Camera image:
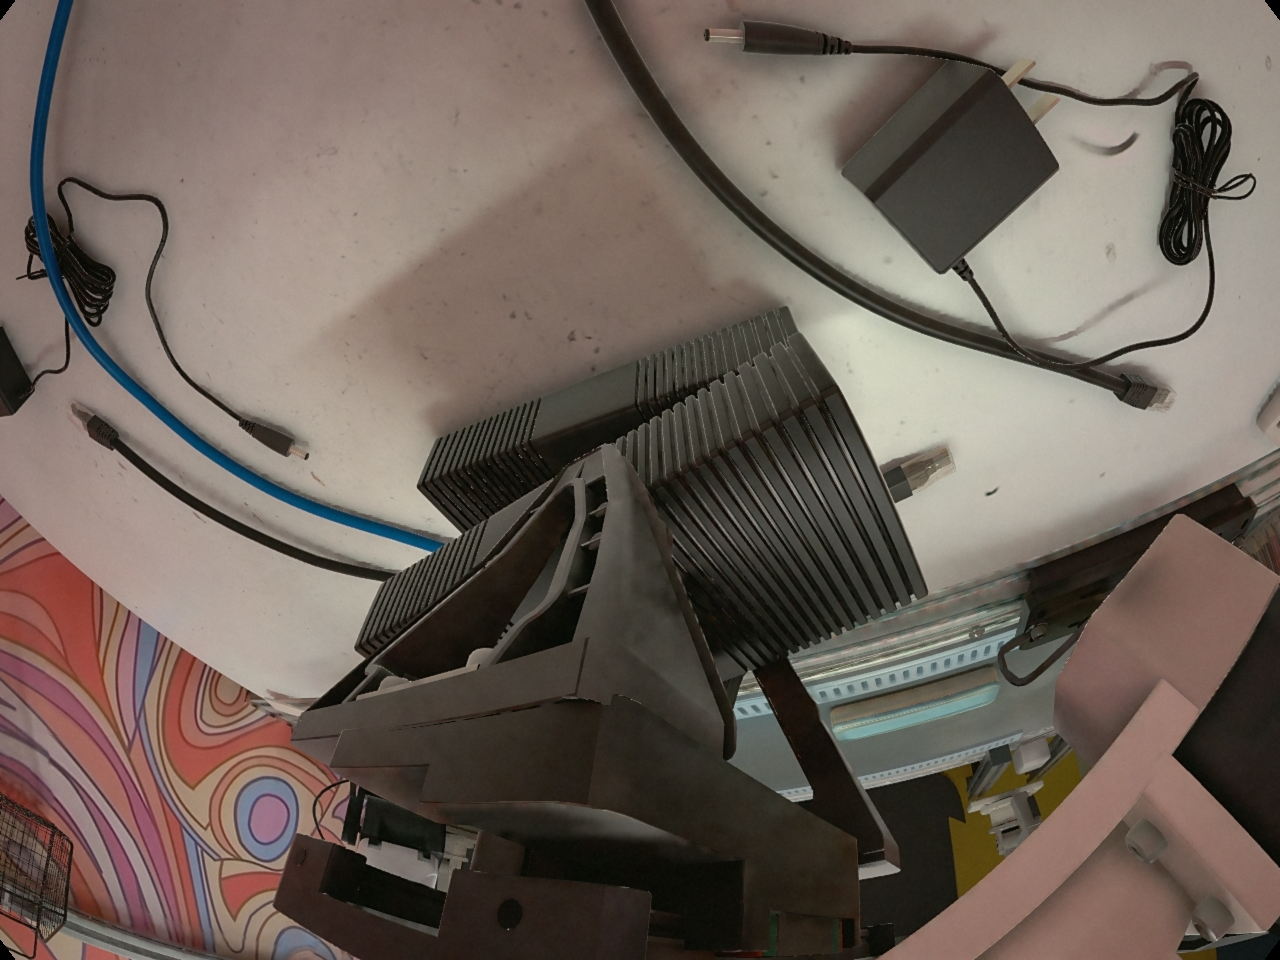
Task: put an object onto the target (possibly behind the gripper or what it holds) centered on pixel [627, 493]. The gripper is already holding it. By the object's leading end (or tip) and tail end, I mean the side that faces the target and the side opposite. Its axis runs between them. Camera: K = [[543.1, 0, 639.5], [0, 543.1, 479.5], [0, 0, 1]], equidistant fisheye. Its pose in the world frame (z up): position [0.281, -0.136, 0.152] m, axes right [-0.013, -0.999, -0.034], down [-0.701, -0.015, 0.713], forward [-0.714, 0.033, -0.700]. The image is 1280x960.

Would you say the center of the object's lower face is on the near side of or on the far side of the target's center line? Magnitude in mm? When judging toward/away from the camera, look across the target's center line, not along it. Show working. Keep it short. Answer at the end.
Leading end at (622, 562), target at (627, 493)
Gap along the axis ≈ 38.4 mm
Pushed straight on, it lands at (628, 464)
Its miss has a component of 28.8 px to the near side
Scale that way ≈ 2.12 px/mm
Offset = 28.8 / 2.12 = 13.6 mm
Answer: Near side, 13.6 mm
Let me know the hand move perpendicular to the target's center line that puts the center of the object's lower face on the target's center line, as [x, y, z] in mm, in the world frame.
[-13.6, 0.8, 0.0]
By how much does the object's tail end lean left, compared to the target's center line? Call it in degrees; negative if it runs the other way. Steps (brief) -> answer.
Leading end at (622, 562)
10 mm back along its center line: (620, 588)
If it were straight, that would be at (620, 592)
The difference has a component of 0.6 px right
At about 3.82 px/mm, that's 0.6 / 3.82 = 0.2 mm
Its tail end leans asin(0.2 / 10) = 1° that way, so its leading end points left
Answer: -1
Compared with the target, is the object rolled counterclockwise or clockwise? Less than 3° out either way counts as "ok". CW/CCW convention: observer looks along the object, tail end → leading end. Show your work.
Across its leading end, its midline runs from (455, 640) to (857, 440)
Matched to the target, that would run from (431, 620) to (870, 476)
So it's rolled about 10° counterclockwise
Answer: Counterclockwise
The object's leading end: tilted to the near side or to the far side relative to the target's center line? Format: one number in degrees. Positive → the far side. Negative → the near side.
10
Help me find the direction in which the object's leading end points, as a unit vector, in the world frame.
[-0.17, 0.03, -0.99]
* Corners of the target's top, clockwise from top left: (413, 486), (806, 346), (848, 499), (515, 584)
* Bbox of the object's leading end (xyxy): [380, 328, 896, 688]
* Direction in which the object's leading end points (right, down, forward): [0.01, -0.59, 0.81]
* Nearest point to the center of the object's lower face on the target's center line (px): (621, 588)
